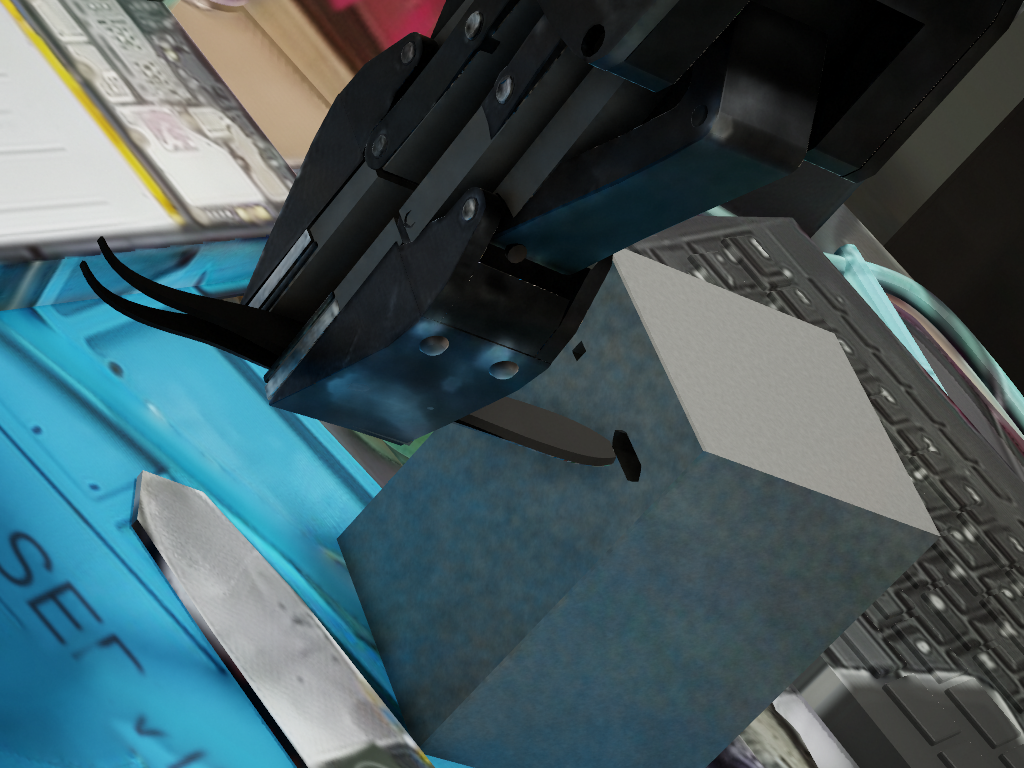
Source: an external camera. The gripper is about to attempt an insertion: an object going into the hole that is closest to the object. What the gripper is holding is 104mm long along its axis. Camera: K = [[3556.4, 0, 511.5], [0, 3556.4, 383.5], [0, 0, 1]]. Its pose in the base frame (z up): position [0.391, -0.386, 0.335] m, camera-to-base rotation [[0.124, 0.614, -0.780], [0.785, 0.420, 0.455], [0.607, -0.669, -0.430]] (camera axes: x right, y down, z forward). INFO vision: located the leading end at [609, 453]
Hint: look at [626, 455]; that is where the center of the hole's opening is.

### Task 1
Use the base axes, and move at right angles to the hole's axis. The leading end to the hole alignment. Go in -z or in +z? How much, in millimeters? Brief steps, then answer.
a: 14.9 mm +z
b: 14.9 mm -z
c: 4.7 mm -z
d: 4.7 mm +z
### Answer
Move down in the image ≈ -0.6 mm, along [0.54, 0.13, -0.83]
Move away from the camera ≈ 9.3 mm, along [-0.81, -0.19, -0.56]
z: -0.6 × -0.83 + 9.3 × -0.56 = -4.7 mm
So: c
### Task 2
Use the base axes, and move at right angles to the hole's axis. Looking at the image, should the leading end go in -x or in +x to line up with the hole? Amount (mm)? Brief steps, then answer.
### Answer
Move down in the image ≈ -0.6 mm, along [0.54, 0.13, -0.83]
Move away from the camera ≈ 9.3 mm, along [-0.81, -0.19, -0.56]
x: -0.6 × 0.54 + 9.3 × -0.81 = -7.9 mm
So: 7.9 mm -x
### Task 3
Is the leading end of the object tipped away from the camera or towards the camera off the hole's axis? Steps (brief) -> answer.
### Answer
If it were straight, the object would be seen about 50° from end-on
It's seen about 53° from end-on
Its rear end leans 53 - 50 = 3° away from the camera, so its leading end points towards the camera
So: towards
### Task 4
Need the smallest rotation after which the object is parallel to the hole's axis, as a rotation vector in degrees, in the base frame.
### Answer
[-3, -1, 3]
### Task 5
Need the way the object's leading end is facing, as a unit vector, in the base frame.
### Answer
[-0.18, 0.98, 0.05]
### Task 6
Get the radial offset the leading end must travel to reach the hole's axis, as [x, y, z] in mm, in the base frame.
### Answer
[-7.9, -1.9, -4.7]
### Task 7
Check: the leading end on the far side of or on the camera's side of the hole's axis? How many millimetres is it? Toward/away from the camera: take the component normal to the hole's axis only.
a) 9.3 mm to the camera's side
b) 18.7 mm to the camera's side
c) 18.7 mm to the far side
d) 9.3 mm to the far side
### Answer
a
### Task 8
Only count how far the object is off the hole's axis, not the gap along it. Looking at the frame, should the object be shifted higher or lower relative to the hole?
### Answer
Higher
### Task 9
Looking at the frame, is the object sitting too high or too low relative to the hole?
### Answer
Too low
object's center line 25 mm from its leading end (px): [496, 415]
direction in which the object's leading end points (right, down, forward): [0.78, 0.27, 0.57]
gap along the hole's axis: 11.9 mm
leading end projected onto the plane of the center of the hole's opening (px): [658, 470]
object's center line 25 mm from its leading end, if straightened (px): [502, 415]
